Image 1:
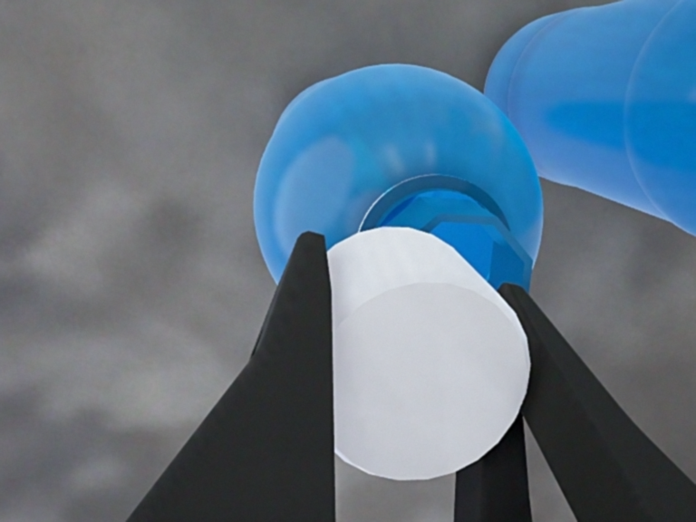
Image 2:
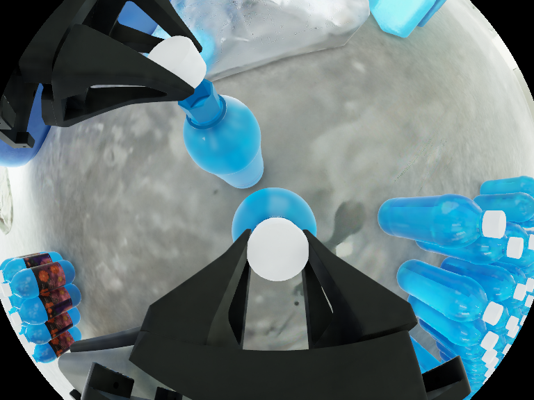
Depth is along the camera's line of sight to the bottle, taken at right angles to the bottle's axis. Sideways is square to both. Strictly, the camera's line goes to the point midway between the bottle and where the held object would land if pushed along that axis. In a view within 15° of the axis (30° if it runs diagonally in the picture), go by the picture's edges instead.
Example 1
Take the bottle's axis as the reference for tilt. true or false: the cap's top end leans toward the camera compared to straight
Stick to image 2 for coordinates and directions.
true
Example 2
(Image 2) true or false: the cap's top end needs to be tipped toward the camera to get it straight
false
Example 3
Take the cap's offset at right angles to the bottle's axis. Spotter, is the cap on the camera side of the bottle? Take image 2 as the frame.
No
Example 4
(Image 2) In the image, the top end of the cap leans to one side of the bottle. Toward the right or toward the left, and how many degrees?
Toward the left, 5.2°
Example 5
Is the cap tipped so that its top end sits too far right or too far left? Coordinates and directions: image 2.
left
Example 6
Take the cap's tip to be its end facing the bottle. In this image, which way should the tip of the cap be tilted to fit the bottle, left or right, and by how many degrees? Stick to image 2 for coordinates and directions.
Left, 5.2 degrees
